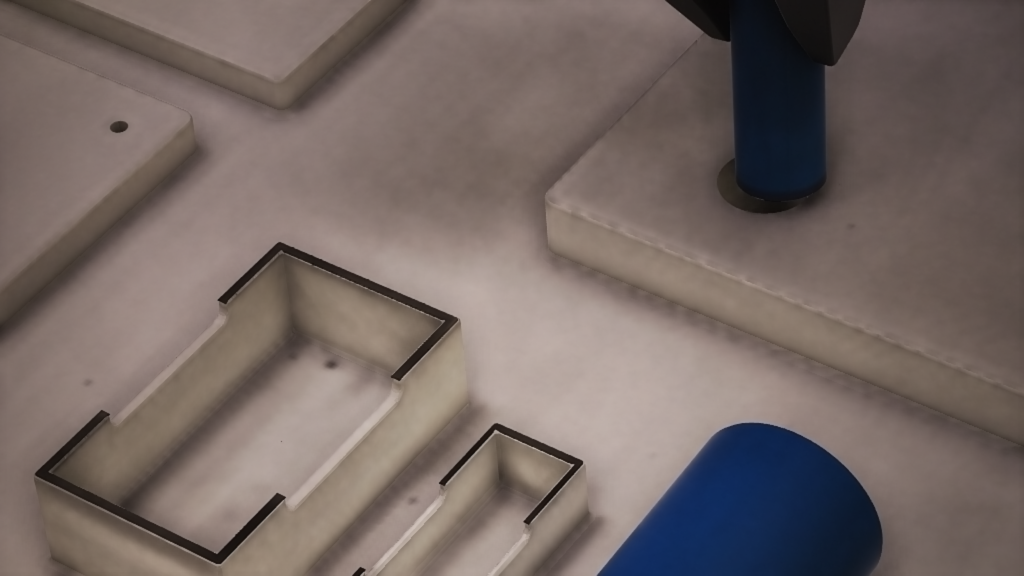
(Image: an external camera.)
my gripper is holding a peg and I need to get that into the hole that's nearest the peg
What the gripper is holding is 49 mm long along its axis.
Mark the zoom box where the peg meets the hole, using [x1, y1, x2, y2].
[560, 0, 920, 360]
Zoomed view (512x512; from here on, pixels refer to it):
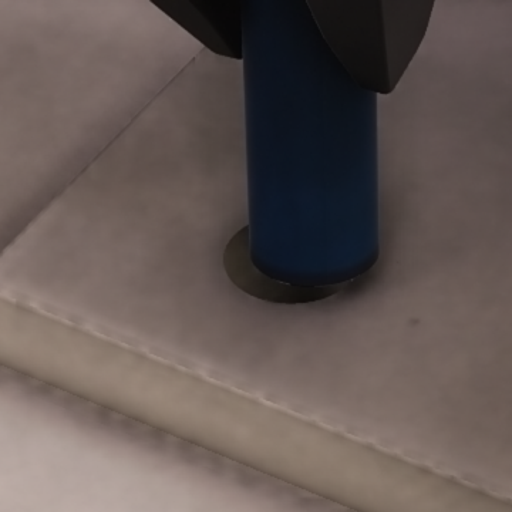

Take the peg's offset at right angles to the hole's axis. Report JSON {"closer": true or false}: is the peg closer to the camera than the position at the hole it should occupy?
{"closer": true}

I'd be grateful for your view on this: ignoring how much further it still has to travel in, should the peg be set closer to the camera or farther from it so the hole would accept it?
farther

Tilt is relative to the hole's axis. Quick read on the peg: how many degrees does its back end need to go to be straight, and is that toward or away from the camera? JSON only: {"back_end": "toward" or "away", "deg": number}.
{"back_end": "toward", "deg": 8}

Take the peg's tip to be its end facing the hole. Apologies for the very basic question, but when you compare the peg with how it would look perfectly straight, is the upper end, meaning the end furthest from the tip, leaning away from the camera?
Yes

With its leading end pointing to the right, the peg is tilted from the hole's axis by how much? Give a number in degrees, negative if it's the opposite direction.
1

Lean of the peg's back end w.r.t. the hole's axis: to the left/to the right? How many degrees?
1 deg left

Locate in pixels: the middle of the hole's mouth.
(292, 257)

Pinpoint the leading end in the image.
(314, 254)

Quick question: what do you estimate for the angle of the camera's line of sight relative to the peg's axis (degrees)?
57

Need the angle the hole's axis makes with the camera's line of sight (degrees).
49

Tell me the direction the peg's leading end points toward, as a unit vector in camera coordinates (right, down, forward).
[0.07, 0.82, 0.56]

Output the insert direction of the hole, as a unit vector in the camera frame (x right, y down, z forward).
[0.06, 0.74, 0.67]

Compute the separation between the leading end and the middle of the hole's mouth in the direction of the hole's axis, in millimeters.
2.1

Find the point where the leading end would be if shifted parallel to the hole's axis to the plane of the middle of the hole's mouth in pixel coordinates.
(314, 266)
